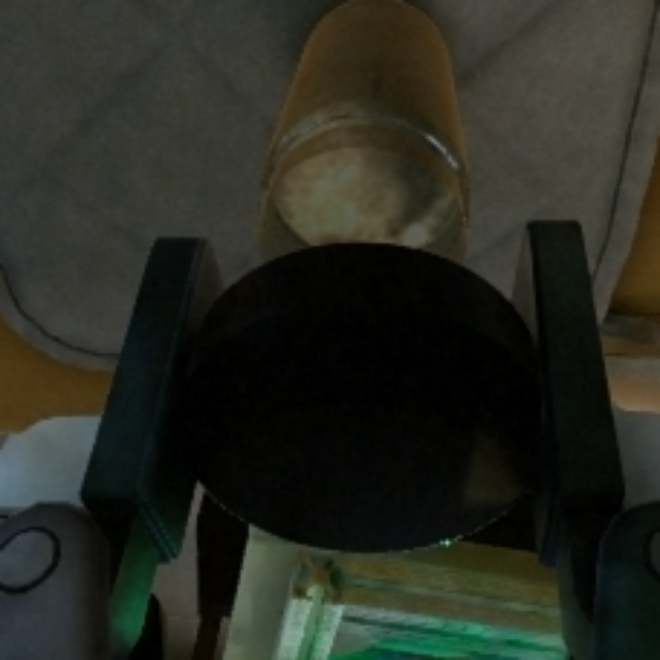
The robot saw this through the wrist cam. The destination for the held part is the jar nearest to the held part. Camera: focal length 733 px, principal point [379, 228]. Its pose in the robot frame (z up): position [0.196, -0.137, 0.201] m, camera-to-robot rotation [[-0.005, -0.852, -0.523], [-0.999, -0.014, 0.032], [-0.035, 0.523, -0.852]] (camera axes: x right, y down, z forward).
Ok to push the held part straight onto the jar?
No. Tilt the held part's tail end 2.7° toward the camera, pivoting on its leading end. Move the held part 2 mm left and 2 mm away from the camera. Then slide it straight on.

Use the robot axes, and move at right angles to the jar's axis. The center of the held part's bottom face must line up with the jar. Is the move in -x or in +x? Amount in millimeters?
2 mm -x

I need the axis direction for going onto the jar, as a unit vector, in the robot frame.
[0.00, 0.00, -1.00]

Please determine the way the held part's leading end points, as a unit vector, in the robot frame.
[0.05, 0.01, -1.00]

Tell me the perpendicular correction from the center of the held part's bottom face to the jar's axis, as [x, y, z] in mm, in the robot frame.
[-2.1, 2.4, 0.0]

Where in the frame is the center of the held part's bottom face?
[365, 379]

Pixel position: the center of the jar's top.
[361, 243]

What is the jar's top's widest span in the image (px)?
211

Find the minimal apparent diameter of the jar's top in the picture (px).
177

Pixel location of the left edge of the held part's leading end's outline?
[194, 366]

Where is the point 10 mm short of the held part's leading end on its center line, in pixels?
[362, 442]

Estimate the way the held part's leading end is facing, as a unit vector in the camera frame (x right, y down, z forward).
[0.02, -0.56, 0.83]

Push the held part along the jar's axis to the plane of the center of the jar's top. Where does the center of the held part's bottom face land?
[375, 232]

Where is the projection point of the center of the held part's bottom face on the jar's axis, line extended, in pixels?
[346, 390]

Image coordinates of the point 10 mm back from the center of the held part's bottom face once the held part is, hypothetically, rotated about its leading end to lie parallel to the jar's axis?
[360, 439]
